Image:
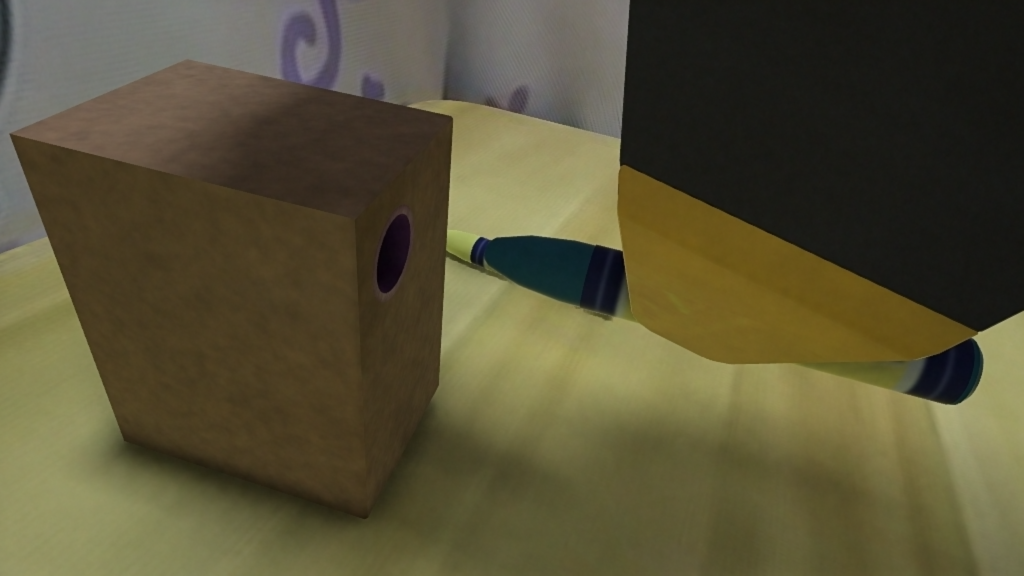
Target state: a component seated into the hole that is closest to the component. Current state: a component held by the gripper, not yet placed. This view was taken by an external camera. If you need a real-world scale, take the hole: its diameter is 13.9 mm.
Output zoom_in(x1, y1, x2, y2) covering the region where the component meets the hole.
zoom_in(360, 50, 730, 420)
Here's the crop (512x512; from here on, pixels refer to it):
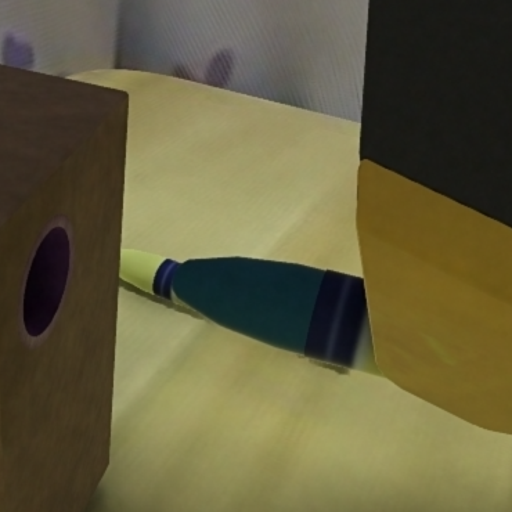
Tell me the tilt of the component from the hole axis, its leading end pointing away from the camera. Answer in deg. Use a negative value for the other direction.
1
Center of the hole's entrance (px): (47, 282)
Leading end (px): (176, 277)
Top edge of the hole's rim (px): (61, 226)
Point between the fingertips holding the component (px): (436, 362)
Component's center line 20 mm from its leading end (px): (342, 320)
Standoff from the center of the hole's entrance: 16.0 mm
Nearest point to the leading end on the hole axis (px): (171, 313)
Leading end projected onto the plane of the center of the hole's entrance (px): (49, 246)
